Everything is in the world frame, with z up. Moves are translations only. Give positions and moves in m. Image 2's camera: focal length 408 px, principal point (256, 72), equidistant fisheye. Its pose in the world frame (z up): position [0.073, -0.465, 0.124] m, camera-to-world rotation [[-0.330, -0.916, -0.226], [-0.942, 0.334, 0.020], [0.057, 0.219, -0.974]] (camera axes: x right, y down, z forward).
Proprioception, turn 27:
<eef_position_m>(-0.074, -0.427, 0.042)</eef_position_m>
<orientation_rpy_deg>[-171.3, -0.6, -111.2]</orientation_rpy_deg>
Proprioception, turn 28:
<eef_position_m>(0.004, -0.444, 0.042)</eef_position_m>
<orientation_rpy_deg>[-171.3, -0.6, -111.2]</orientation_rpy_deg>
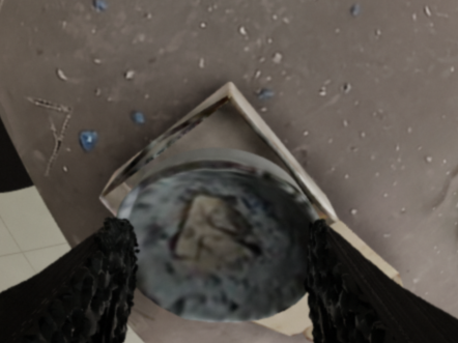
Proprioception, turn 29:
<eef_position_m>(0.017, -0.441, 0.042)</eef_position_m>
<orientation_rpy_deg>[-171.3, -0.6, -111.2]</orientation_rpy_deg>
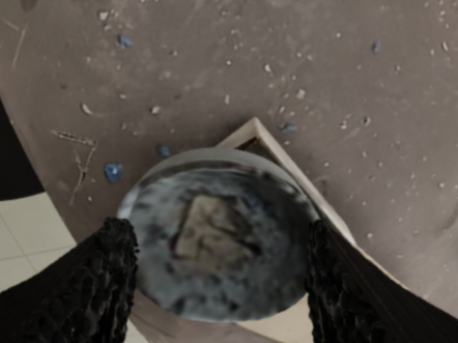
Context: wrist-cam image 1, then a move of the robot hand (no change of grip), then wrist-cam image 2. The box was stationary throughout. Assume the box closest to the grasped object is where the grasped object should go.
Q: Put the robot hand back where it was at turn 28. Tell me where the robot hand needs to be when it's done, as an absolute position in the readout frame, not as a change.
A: (0.004, -0.444, 0.042)

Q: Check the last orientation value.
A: [-171.3, -0.6, -111.2]
